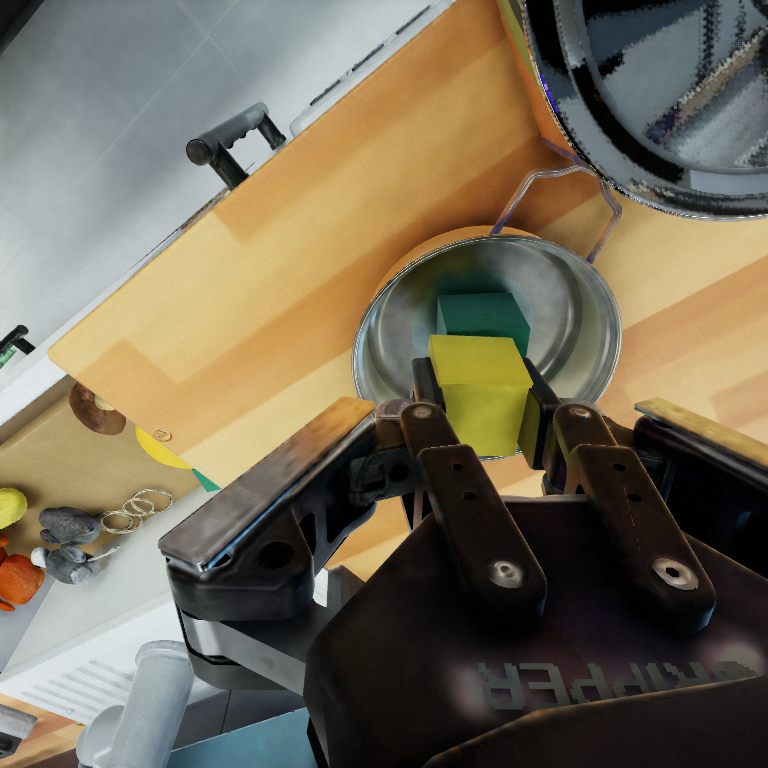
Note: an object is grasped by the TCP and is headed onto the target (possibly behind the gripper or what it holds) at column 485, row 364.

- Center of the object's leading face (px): [464, 369]
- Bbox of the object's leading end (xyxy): [421, 333, 512, 402]
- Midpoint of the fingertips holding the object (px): [468, 379]
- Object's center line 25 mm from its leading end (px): [476, 413]
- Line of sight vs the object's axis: 36°
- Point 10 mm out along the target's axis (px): [490, 380]
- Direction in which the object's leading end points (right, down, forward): [-0.02, -0.59, 0.81]
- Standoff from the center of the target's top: 3.6 mm
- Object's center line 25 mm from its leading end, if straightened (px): [476, 413]
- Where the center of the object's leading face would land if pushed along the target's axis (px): [463, 364]
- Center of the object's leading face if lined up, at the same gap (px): [487, 370]

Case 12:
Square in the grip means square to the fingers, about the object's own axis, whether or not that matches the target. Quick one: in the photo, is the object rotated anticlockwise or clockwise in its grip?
It's rotated clockwise in its grip.

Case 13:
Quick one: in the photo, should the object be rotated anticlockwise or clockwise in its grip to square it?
It should be rotated anticlockwise in its grip.

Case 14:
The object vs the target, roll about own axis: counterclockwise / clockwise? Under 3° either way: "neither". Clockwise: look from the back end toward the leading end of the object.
Clockwise

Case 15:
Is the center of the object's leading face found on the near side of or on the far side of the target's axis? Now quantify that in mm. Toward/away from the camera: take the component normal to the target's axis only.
Near side, 3.0 mm

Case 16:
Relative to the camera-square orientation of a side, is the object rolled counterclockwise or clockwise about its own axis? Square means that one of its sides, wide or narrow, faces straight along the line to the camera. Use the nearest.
Clockwise
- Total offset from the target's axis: 8.2 mm
